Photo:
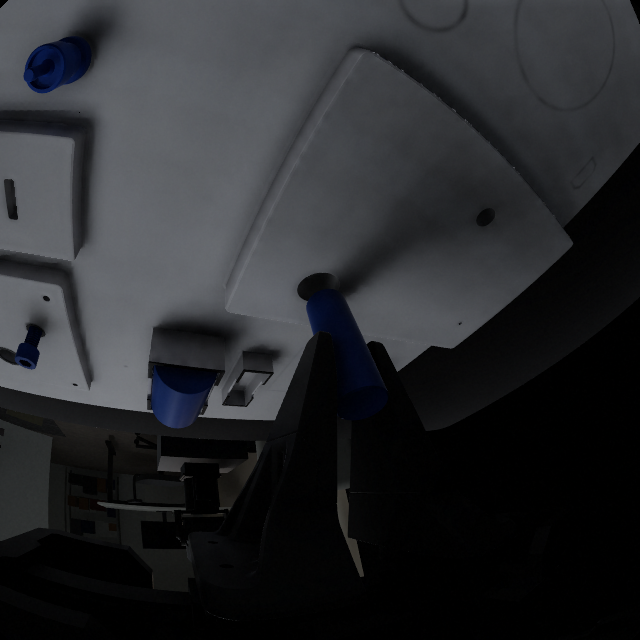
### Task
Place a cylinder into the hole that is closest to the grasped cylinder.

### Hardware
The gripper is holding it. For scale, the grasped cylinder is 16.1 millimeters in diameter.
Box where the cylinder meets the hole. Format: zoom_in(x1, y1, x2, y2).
zoom_in(190, 200, 450, 460)
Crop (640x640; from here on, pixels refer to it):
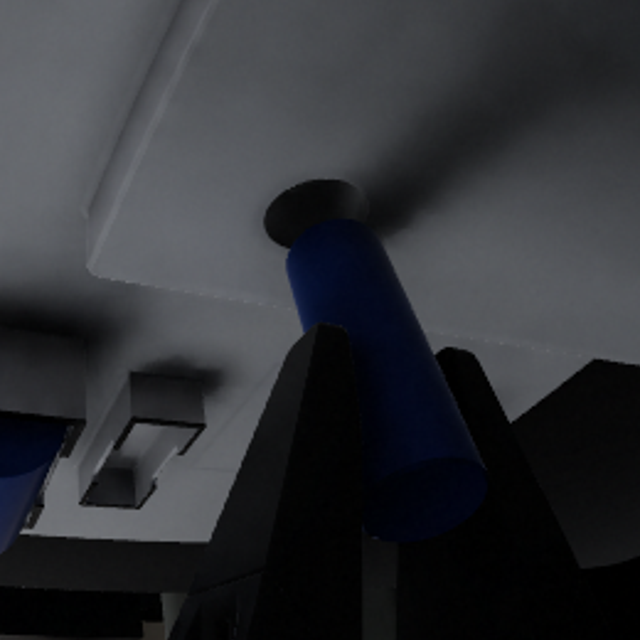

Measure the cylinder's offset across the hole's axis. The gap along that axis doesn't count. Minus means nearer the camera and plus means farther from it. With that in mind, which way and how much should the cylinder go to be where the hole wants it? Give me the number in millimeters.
-5.7 mm

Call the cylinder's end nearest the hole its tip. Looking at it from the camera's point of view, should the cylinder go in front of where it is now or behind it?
front

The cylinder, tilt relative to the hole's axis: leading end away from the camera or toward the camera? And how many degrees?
Away, 15°

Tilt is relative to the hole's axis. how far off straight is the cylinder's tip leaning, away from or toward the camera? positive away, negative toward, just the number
+15°

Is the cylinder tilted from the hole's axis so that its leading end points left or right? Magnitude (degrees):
Left, 4°

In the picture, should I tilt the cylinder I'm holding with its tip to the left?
No
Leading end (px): (334, 259)
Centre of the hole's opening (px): (317, 217)
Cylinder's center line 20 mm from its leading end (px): (364, 339)
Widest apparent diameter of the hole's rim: 104 px
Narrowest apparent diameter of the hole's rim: 68 px
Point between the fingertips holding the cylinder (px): (367, 347)
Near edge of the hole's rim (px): (308, 181)
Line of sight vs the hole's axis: 49°
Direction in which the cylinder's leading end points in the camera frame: [-0.20, -0.61, 0.77]
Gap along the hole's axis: 0.48 cm
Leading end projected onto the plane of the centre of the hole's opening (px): (329, 237)
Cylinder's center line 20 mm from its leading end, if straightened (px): (360, 363)
